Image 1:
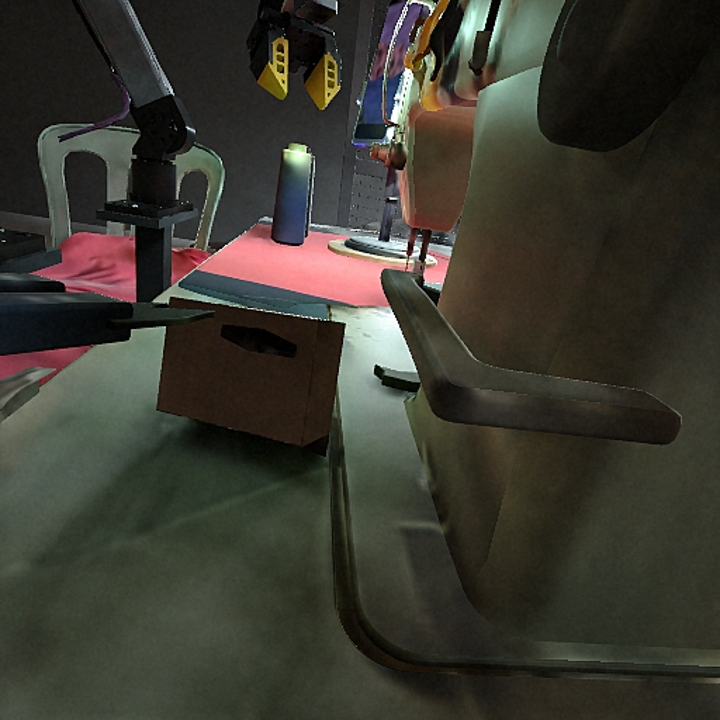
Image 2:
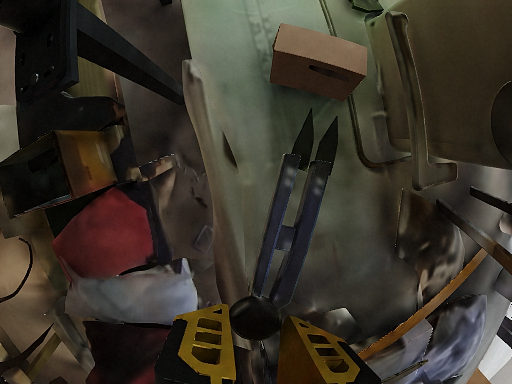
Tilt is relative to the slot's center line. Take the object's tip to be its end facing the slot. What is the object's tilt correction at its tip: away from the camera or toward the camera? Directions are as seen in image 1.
The tip needs 3° away from the camera.
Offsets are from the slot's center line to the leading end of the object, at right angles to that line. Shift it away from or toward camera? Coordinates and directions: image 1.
Toward
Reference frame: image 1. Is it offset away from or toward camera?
Away
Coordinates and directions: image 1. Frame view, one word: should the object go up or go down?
down
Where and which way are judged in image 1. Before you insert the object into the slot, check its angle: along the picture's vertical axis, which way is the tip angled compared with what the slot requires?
Up
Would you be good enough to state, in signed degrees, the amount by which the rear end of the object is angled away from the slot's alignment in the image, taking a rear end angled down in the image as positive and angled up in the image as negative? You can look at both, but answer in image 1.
+6°
